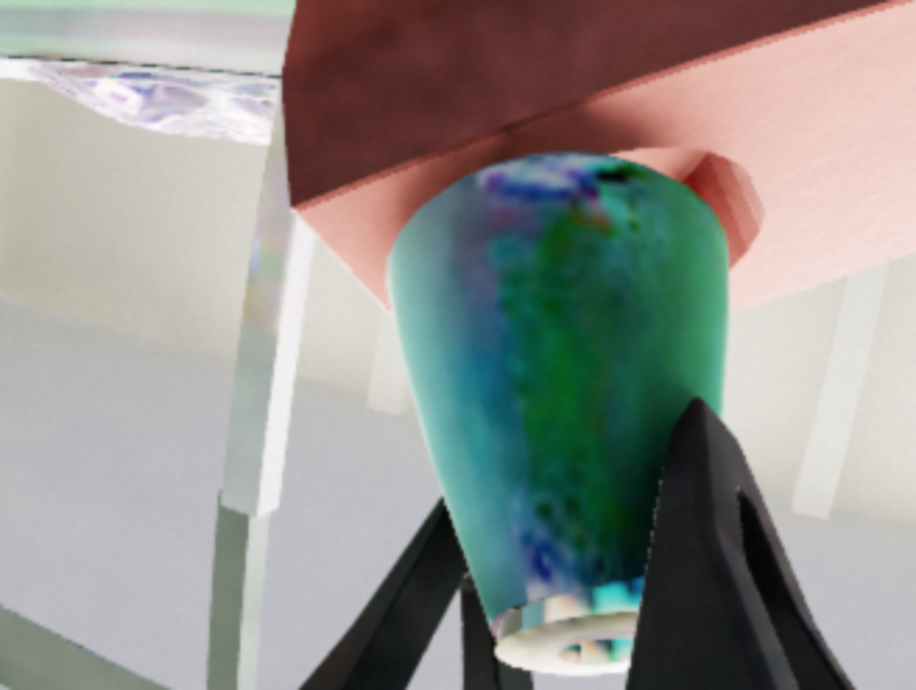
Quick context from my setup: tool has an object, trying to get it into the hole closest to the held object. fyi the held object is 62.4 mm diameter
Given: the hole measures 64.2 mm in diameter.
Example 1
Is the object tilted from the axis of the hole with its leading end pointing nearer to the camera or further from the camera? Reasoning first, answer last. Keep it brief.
If it were straight, the object would be seen about 58° from end-on
It's seen about 50° from end-on
Its rear end leans 58 - 50 = 8° nearer to the camera, so its leading end points further from the camera
Answer: further

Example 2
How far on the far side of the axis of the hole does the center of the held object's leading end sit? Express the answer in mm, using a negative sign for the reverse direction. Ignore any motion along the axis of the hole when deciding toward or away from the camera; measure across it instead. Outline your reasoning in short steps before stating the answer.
Leading end at (557, 263), hole at (616, 252)
Gap along the axis ≈ 8.3 mm
Pushed straight in, it lands at (546, 228)
Its miss has a component of 43.2 px nearer to the camera
Scale that way ≈ 2.76 px/mm
Offset = 43.2 / 2.76 = 15.7 mm
Answer: -15.7

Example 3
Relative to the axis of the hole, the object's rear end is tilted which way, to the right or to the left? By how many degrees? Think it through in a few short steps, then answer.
Leading end at (557, 263)
50 mm back along its center line: (580, 512)
If it were straight, that would be at (628, 518)
The difference has a component of 41.9 px to the left
At about 6.32 px/mm, that's 41.9 / 6.32 = 6.6 mm
Its rear end leans asin(6.6 / 50) = 8° that way, so its leading end points to the right
Answer: 8° left

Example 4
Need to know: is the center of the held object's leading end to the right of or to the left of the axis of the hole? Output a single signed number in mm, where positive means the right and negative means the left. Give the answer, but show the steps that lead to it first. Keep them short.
Leading end at (557, 263), hole at (616, 252)
Gap along the axis ≈ 8.3 mm
Pushed straight in, it lands at (546, 228)
Its miss has a component of 59.2 px to the left
Scale that way ≈ 5.09 px/mm
Offset = 59.2 / 5.09 = 11.6 mm
Answer: -11.6

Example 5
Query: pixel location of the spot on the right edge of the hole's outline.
(765, 207)

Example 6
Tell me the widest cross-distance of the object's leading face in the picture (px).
319

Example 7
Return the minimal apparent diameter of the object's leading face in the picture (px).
204

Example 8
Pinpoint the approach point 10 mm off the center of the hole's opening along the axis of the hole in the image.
(629, 293)

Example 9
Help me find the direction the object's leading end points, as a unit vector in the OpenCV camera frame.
[-0.07, -0.82, 0.57]

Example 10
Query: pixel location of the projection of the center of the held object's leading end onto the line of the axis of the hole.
(627, 285)
